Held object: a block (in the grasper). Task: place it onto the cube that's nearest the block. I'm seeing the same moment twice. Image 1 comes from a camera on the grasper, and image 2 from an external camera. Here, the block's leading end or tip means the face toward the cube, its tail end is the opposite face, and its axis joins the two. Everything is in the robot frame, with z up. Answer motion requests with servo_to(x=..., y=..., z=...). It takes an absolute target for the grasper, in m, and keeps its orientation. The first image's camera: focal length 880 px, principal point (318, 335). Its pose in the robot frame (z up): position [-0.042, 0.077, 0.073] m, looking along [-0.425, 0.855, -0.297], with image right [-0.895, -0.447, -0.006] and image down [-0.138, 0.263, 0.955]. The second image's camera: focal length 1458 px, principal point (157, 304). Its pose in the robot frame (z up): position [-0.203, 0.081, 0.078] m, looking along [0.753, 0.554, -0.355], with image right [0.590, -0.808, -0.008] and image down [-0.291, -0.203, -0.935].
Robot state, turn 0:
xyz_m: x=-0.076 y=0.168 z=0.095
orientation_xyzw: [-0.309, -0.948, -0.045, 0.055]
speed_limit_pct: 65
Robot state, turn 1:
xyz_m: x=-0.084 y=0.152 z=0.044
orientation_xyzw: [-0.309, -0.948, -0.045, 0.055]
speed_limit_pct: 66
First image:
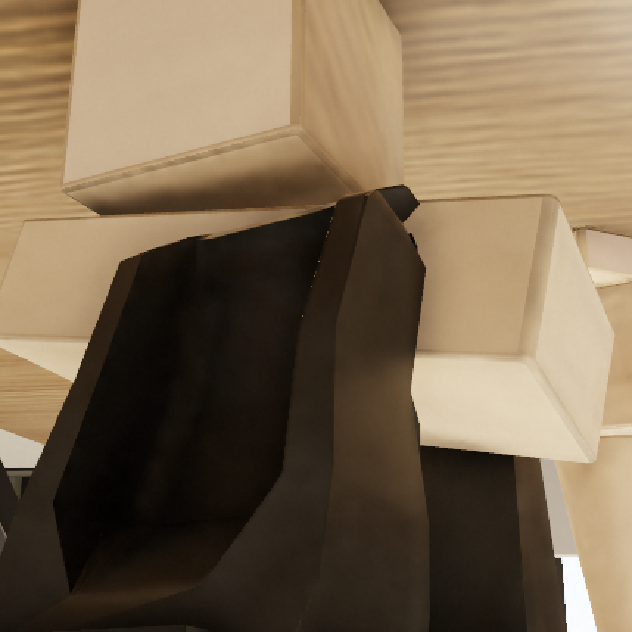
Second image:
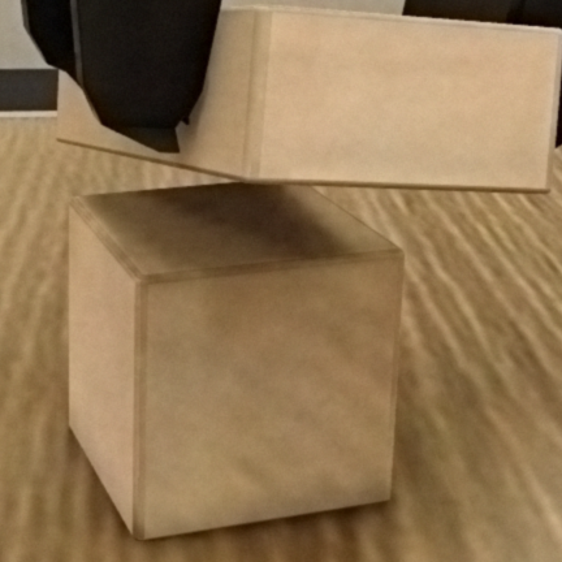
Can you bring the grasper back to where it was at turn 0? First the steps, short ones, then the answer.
Now at x=-0.084 y=0.152 z=0.044
Move by x=0.008 y=0.016 z=0.051
x: -0.084 + 0.008 = -0.076
y: 0.152 + 0.016 = 0.168
z: 0.044 + 0.051 = 0.095
Final answer: servo_to(x=-0.076, y=0.168, z=0.095)
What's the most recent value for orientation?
[-0.309, -0.948, -0.045, 0.055]
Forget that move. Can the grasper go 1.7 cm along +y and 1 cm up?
servo_to(x=-0.084, y=0.169, z=0.054)
